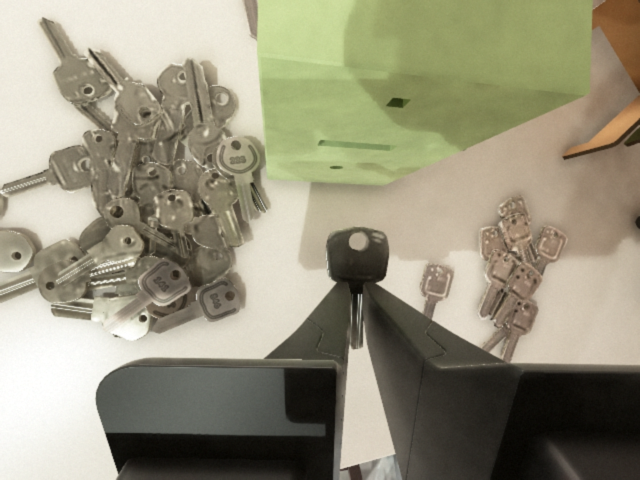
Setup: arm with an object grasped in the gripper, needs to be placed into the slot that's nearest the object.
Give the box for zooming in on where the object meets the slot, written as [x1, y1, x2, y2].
[210, 60, 590, 440]
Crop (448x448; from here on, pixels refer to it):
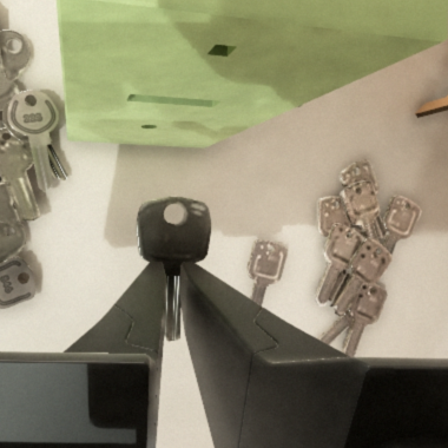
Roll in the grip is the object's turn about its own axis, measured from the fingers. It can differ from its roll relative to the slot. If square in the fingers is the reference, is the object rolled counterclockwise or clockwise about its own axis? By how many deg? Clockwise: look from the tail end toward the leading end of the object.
Clockwise, 1°
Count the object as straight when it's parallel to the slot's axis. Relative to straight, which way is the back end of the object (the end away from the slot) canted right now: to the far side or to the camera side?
Far side
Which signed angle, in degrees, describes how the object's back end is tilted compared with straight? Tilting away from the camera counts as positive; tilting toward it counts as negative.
+6°
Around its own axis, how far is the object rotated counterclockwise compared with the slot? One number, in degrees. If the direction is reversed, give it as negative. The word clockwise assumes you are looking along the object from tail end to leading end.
9
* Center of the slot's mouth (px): (173, 100)
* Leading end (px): (174, 196)
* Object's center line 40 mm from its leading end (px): (171, 320)
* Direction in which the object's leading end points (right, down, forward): [0.01, -0.99, -0.11]
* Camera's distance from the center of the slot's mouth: 10.9 cm
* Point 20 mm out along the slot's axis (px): (172, 167)
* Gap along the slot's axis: 28 mm
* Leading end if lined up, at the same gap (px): (171, 195)
